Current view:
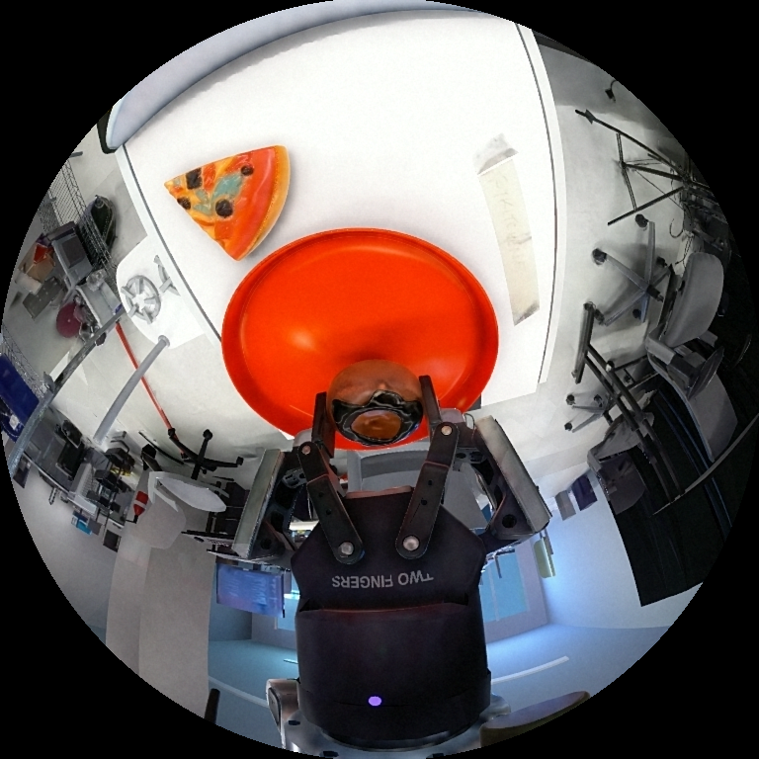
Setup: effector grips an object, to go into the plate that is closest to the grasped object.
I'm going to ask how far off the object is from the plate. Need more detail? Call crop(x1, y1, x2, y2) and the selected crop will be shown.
crop(170, 110, 630, 570)
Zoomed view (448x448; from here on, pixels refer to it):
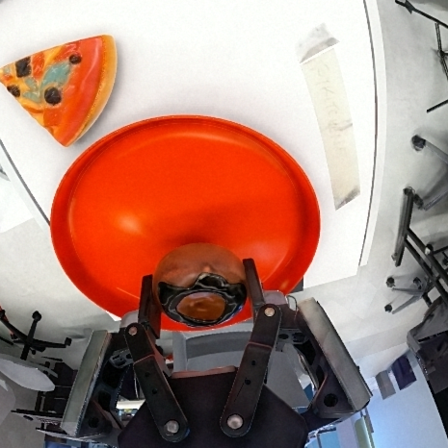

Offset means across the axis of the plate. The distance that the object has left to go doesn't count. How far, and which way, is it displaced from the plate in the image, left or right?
9 mm right

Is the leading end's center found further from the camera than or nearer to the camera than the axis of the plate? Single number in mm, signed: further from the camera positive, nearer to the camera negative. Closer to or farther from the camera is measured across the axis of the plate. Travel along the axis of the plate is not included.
+9

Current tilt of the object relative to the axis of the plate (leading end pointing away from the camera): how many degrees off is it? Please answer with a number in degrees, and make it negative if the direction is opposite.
-0.9
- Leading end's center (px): (199,275)
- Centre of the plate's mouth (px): (185,257)
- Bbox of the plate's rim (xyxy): [53, 118, 317, 330]
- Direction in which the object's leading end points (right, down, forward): [-0.06, -0.69, 0.72]
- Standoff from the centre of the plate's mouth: 8 mm
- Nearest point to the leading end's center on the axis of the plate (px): (185,266)
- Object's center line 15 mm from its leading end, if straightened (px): (200,292)
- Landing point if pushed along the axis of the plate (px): (199,267)
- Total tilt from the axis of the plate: 1.0°
